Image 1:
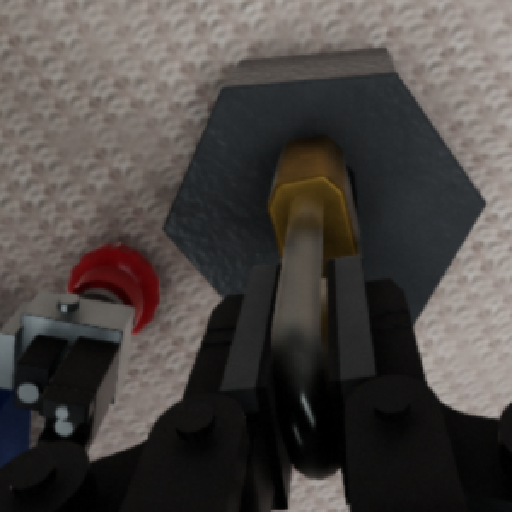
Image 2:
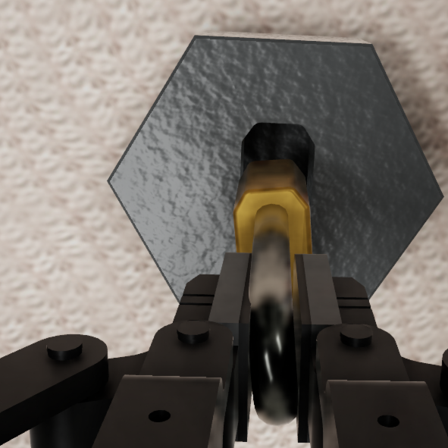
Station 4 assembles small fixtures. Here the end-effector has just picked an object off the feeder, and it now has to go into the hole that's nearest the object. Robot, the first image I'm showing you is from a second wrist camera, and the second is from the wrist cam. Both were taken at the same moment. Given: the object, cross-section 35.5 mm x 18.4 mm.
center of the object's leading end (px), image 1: (319, 194)
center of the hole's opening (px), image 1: (322, 217)
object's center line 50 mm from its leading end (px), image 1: (315, 291)
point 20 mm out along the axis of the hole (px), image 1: (321, 252)
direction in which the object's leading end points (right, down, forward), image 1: [0.00, -0.29, 0.96]
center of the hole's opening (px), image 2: (275, 189)
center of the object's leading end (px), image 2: (275, 220)
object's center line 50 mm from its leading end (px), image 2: (274, 289)
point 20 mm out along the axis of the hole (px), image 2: (276, 208)
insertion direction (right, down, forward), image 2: [0.00, -0.26, 0.97]
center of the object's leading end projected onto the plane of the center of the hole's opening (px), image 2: (275, 218)
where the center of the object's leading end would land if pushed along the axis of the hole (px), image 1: (319, 191)
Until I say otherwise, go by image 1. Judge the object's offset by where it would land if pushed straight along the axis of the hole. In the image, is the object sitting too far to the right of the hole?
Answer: No
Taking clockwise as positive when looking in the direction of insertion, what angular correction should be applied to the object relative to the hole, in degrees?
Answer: 7°
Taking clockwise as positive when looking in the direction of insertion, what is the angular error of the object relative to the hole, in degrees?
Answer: -7°
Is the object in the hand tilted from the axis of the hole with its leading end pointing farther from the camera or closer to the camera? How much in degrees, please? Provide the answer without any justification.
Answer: farther, 1°
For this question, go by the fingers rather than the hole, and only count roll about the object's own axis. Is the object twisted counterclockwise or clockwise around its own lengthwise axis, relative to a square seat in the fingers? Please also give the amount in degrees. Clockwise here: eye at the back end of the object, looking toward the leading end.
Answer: counterclockwise, 5°
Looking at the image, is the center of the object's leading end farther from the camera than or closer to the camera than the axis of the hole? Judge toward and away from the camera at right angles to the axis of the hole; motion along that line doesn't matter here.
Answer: closer
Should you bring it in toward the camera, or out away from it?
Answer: Out away from it
